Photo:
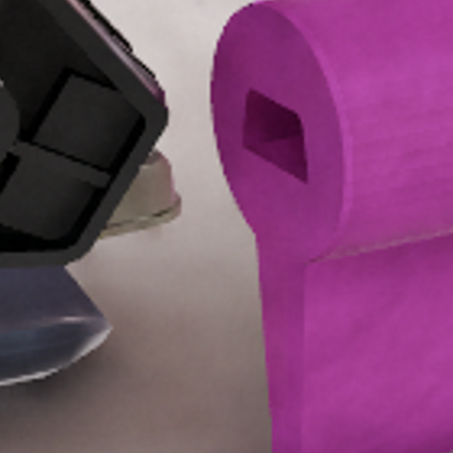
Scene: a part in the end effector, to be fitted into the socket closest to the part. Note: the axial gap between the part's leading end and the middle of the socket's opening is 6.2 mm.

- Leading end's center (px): (169, 170)
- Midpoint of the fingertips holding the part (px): (80, 127)
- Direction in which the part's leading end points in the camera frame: [0.94, -0.19, 0.28]
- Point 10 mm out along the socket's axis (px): (149, 158)
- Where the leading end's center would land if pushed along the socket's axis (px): (245, 155)
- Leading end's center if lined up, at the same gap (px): (197, 148)
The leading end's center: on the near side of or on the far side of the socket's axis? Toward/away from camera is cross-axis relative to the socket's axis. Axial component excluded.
Far side
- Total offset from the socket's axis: 5 mm
